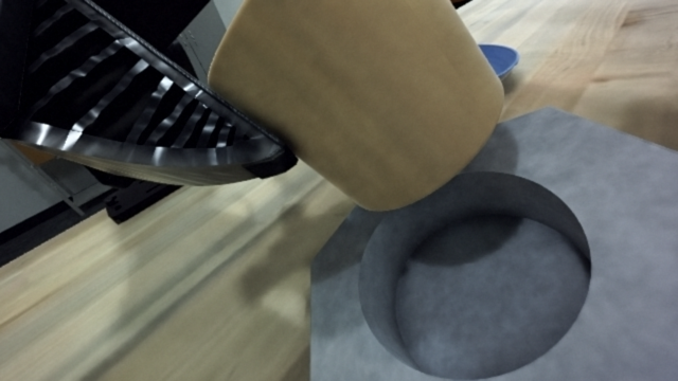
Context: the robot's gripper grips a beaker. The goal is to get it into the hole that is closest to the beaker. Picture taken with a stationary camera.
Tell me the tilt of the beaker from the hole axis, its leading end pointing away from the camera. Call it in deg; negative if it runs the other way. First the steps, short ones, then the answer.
If it were straight, the beaker would be seen about 60° from end-on
It's seen about 61° from end-on
Its tail end leans 61 - 60 = 1° away from the camera, so its leading end points toward the camera
=> -1
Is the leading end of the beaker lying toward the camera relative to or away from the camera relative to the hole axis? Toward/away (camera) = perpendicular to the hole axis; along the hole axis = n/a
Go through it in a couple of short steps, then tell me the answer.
Leading end at (413, 140), hole at (444, 252)
Gap along the axis ≈ 18.5 mm
Pushed straight in, it lands at (437, 175)
Its miss has a component of 67.3 px away from the camera
Scale that way ≈ 2.19 px/mm
Offset = 67.3 / 2.19 = 30.7 mm
=> away
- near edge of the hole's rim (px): (518, 369)
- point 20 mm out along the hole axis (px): (409, 211)
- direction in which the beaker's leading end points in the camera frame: [0.72, 0.56, 0.41]
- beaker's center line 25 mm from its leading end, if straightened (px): (371, 80)
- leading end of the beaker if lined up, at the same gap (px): (412, 215)
